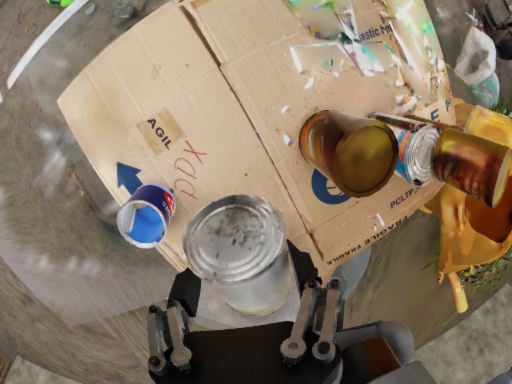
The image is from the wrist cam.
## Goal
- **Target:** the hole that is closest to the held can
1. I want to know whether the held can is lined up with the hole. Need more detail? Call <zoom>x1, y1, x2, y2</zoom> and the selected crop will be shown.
<zoom>170, 190, 350, 370</zoom>
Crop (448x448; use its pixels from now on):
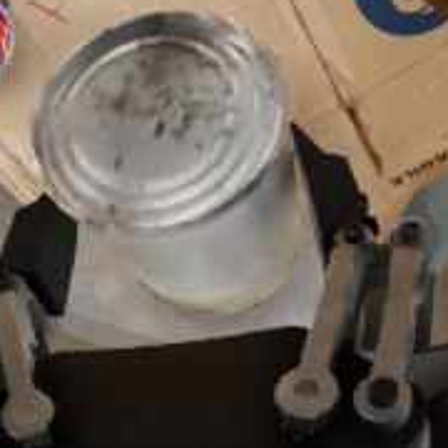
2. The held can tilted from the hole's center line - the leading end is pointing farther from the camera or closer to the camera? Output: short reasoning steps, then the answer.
Leading end at [213, 230]
50 mm back along its center line: [190, 179]
If it were straight, that would be at [226, 169]
The difference has a component of 14.6 px closer to the camera
At about 2.48 px/mm, that's 14.6 / 2.48 = 5.9 mm
Its rear end leans asin(5.9 / 50) = 7° that way, so its leading end points farther from the camera
So: Farther
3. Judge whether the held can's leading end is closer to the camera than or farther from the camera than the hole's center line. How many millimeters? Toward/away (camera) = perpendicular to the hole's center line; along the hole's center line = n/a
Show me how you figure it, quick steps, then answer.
Leading end at [213, 230], hole at [210, 240]
Gap along the axis ≈ 29.9 mm
Pushed straight in, it lands at [207, 256]
Its miss has a component of 15.9 px closer to the camera
Scale that way ≈ 1.92 px/mm
Offset = 15.9 / 1.92 = 8.3 mm
So: Closer, 8.3 mm
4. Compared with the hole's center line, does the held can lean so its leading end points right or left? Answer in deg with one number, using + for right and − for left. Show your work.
Leading end at [213, 230]
50 mm back along its center line: [190, 179]
If it were straight, that would be at [226, 169]
The difference has a component of 33.5 px left
At about 2.93 px/mm, that's 33.5 / 2.93 = 11.4 mm
Its rear end leans asin(11.4 / 50) = 13° that way, so its leading end points right
So: 13
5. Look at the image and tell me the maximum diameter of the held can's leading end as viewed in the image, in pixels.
180 px
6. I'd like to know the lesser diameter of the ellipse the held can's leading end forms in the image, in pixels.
159 px
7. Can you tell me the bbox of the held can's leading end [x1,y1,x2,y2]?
[126, 153, 304, 315]
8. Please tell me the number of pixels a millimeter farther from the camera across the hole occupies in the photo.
1.9
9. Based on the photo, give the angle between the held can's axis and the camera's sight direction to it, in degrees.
22°
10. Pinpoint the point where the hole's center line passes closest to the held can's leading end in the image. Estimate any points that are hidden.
[216, 213]
